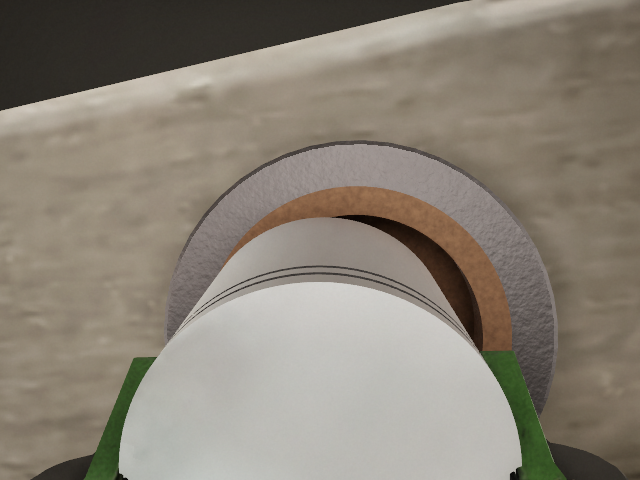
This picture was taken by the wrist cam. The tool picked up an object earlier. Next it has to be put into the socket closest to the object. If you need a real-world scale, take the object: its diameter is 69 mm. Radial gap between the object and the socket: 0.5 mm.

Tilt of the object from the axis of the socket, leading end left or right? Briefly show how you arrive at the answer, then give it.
Leading end at [324, 340]
50 mm back along its center line: [321, 418]
If it were straight, that would be at [305, 400]
The difference has a component of 16.0 px right
At about 4.86 px/mm, that's 16.0 / 4.86 = 3.3 mm
Its tail end leans asin(3.3 / 50) = 4° that way, so its leading end points left
So: left
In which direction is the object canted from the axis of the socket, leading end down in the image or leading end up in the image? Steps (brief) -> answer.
Leading end at [324, 340]
50 mm back along its center line: [321, 418]
If it were straight, that would be at [305, 400]
The difference has a component of 17.6 px down in the image
At about 4.73 px/mm, that's 17.6 / 4.73 = 3.7 mm
Its tail end leans asin(3.7 / 50) = 4° that way, so its leading end points up in the image
So: up
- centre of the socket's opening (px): [356, 339]
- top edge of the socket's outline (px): [356, 214]
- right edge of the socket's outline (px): [483, 341]
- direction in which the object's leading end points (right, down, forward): [0.02, -0.18, 0.98]
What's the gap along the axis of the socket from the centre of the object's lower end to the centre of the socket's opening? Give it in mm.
Hard to tell from nearly end-on: roughly 0 to 9 mm. A side view would settle it.
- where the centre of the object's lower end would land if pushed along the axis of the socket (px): [325, 337]
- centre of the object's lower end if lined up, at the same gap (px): [355, 342]
